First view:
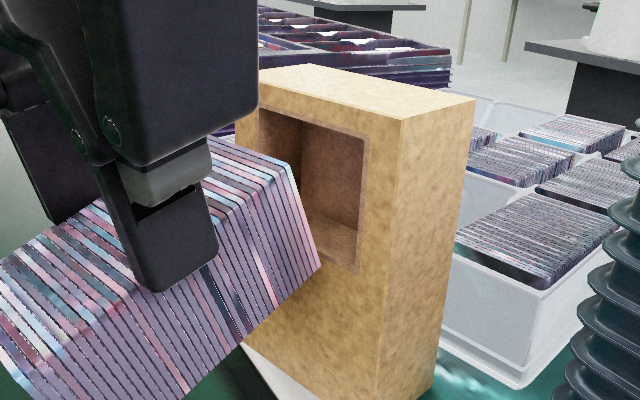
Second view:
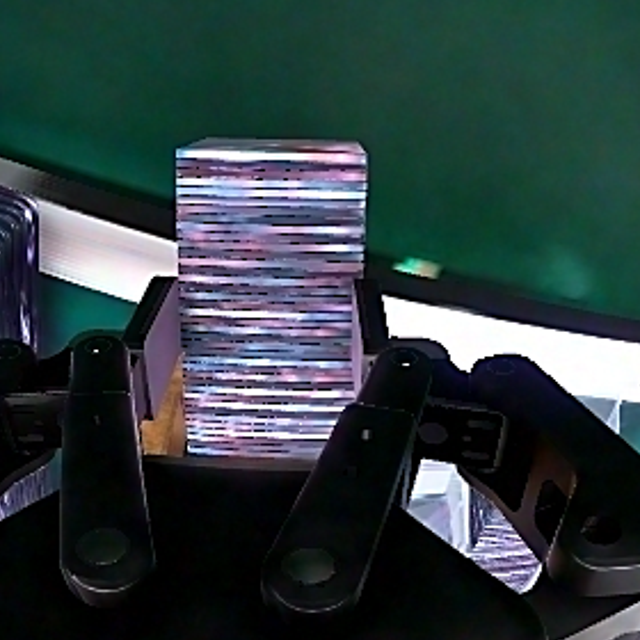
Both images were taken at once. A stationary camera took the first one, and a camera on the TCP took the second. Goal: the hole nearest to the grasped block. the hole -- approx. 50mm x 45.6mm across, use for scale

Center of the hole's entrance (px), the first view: [305, 185]
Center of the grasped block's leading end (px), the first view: [258, 197]
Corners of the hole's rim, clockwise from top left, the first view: [258, 106], [364, 139], [354, 269], [259, 220]
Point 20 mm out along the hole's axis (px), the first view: [260, 200]
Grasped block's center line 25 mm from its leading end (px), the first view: [203, 240]
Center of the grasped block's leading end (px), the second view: [275, 420]
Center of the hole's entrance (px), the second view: [242, 451]
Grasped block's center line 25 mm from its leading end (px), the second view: [275, 351]
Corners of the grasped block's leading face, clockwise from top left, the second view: [211, 386], [349, 390], [356, 459], [187, 452]
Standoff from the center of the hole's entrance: 12 mm
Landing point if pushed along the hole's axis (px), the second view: [276, 442]
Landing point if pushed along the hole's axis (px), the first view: [283, 188]

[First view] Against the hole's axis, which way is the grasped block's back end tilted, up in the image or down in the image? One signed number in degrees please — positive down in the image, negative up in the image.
18

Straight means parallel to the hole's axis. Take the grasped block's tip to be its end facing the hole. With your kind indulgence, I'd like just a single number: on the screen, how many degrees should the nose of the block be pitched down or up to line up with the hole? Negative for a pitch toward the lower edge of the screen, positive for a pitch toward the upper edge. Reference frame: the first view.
-18°

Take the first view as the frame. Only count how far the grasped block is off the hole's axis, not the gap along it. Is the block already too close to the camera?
No

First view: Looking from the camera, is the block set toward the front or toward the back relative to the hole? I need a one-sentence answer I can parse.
It is set toward the back.

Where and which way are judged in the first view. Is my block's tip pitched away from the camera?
No.
